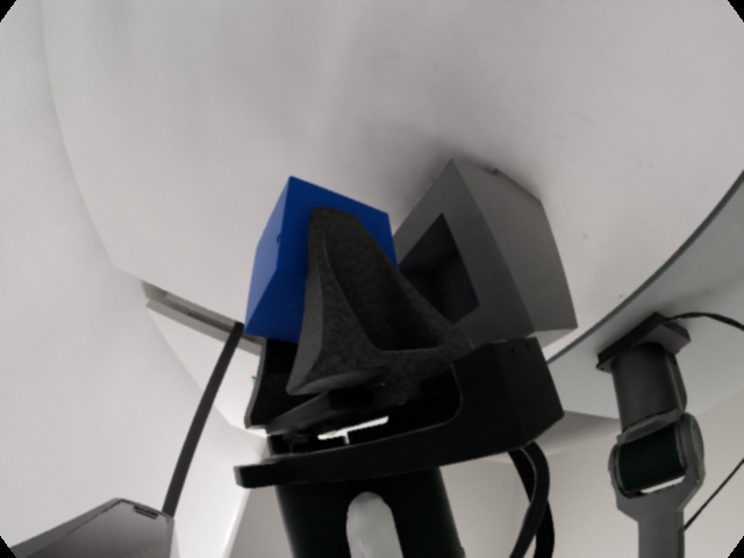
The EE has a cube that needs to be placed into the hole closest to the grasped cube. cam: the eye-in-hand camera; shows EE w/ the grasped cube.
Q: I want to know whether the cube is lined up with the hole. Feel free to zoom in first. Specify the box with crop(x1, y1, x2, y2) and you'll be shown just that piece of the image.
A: crop(270, 80, 610, 420)
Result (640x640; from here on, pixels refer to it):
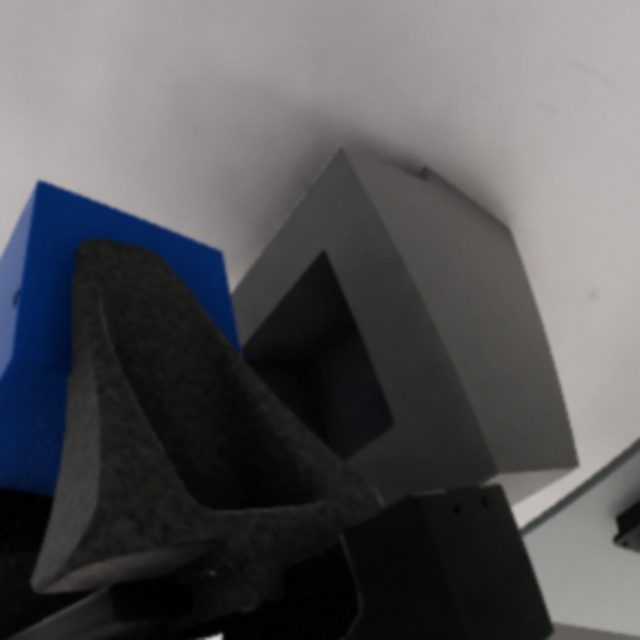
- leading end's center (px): (182, 384)
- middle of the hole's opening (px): (299, 384)
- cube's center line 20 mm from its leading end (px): (109, 364)
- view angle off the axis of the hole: 53 degrees
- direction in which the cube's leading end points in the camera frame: [0.84, 0.25, 0.48]
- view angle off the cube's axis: 62 degrees
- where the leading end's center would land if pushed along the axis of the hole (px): (283, 392)
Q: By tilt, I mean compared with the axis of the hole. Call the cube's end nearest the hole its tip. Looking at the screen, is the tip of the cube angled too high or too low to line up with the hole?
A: Too low
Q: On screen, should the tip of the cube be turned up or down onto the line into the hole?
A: up
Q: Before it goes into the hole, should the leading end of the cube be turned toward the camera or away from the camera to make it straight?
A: toward
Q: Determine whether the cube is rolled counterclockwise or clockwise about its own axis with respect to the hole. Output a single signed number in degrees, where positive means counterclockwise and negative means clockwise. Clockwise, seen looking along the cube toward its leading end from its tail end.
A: +1
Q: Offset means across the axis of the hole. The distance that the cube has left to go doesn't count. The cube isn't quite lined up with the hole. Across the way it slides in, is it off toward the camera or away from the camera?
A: away
